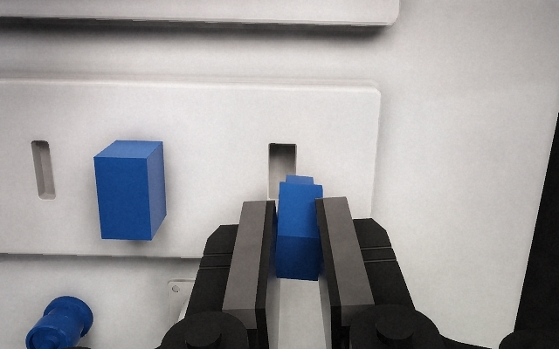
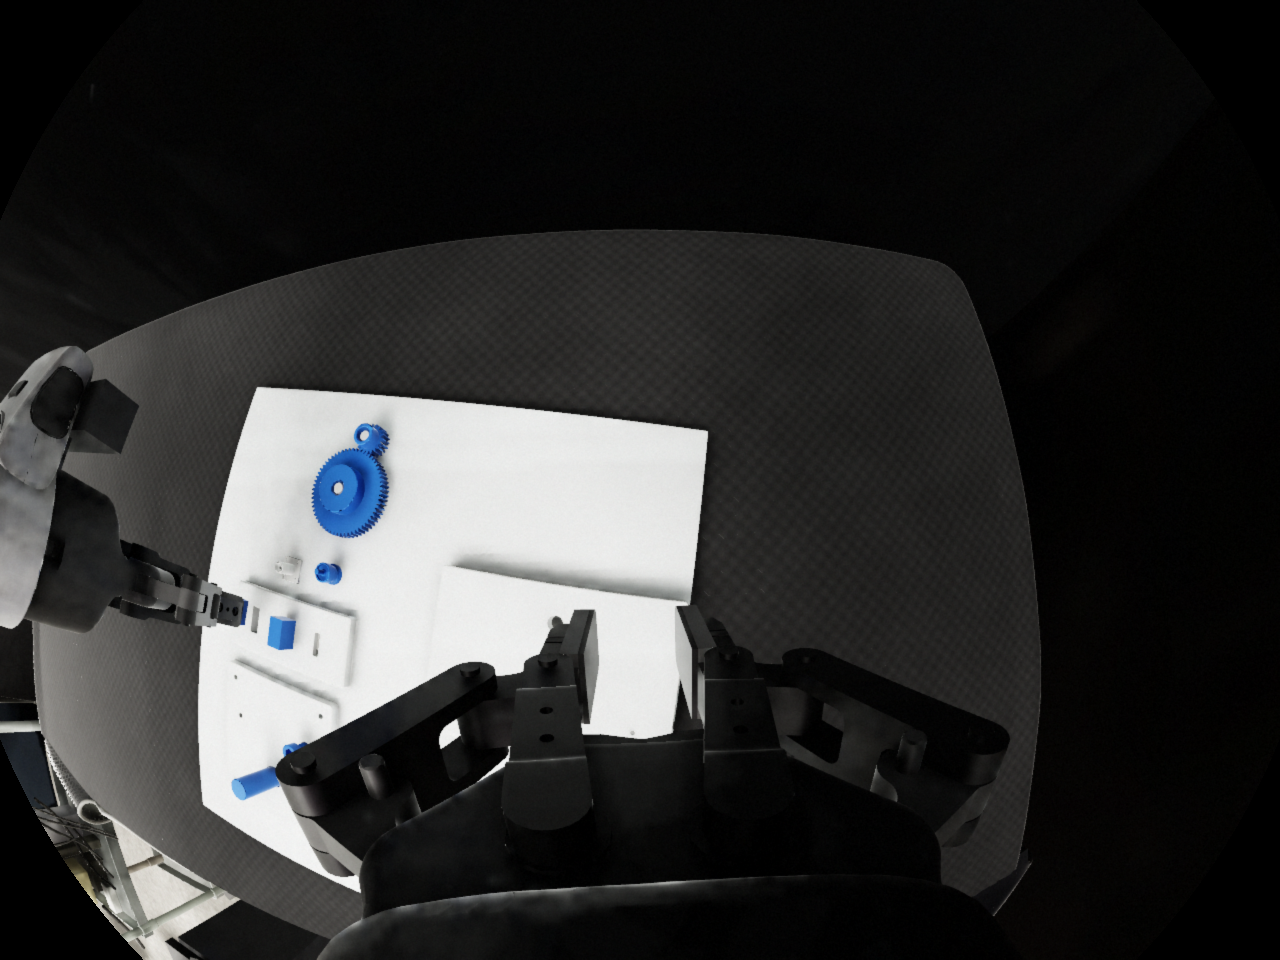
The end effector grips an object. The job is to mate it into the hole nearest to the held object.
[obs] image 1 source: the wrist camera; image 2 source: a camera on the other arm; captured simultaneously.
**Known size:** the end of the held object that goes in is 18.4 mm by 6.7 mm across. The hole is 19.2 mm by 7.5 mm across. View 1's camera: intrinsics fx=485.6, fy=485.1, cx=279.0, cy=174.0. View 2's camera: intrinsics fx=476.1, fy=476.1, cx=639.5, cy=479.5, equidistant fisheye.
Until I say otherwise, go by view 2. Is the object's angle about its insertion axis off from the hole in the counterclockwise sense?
No.
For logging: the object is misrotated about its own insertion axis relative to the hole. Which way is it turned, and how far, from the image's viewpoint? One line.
clockwise 4 degrees
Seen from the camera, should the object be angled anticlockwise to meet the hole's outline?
Yes
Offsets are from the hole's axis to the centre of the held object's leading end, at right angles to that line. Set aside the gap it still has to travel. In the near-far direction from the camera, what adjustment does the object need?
Move it nearer the camera.
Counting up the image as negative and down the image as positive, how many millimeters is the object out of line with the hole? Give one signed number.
-6 mm
